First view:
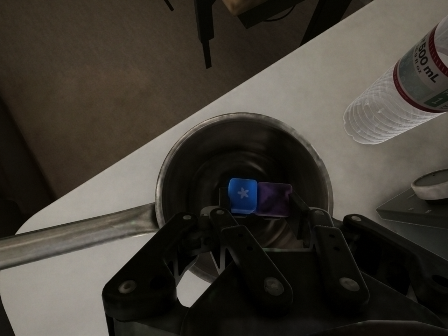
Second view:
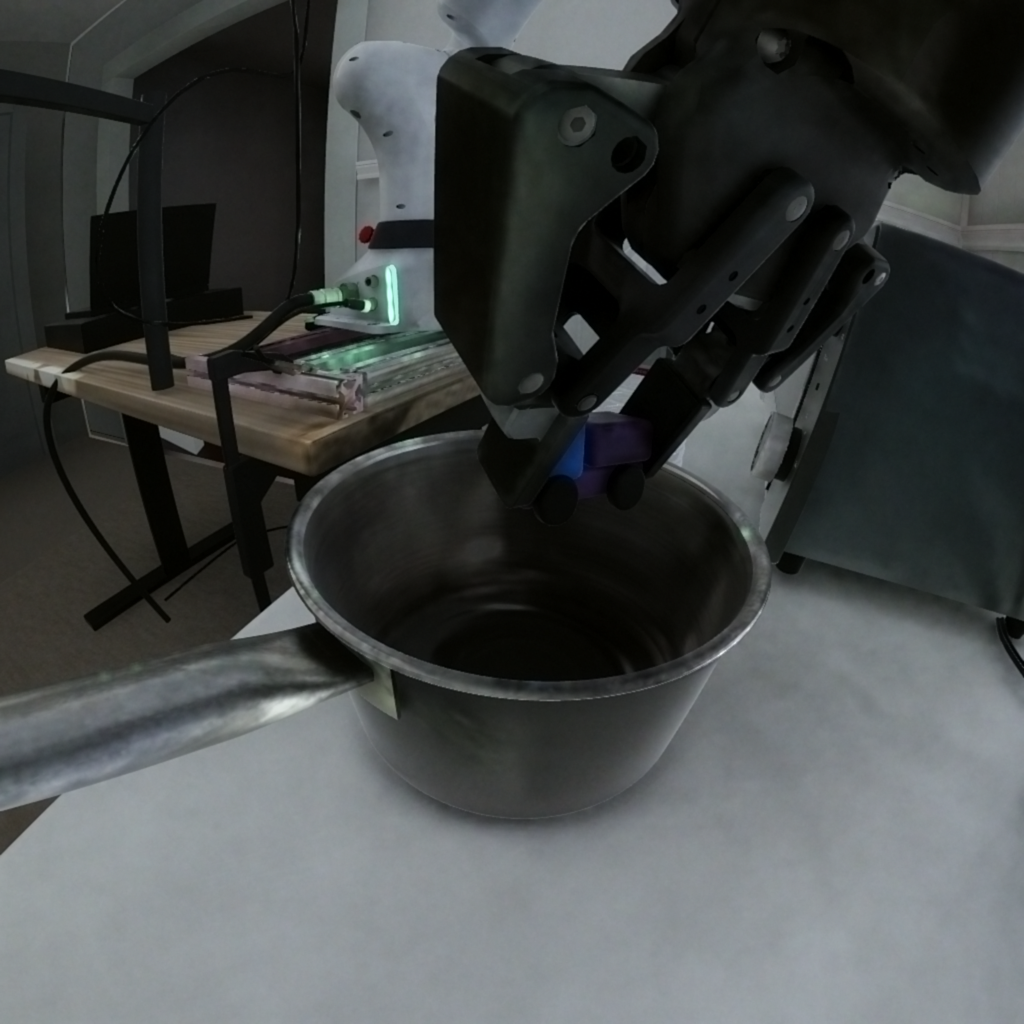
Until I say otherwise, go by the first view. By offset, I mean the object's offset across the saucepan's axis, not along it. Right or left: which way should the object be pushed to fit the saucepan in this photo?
It should be pushed to the left.

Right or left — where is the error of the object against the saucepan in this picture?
Right

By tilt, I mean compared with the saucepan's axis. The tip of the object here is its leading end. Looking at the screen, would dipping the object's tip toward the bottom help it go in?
No

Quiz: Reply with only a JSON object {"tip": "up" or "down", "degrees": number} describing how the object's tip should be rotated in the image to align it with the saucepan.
{"tip": "up", "degrees": 9}

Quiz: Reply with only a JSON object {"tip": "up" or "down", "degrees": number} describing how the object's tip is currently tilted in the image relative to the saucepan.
{"tip": "down", "degrees": 9}

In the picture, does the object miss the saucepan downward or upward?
It misses downward in the picture.

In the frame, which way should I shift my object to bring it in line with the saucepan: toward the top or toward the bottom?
top

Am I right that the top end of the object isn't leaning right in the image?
No

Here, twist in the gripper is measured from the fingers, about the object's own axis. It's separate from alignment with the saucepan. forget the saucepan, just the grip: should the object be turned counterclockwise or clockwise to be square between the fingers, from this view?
counterclockwise

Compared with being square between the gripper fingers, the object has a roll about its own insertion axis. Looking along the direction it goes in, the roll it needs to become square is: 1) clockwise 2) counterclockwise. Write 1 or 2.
2

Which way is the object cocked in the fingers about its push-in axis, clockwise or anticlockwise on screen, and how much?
clockwise, 4°
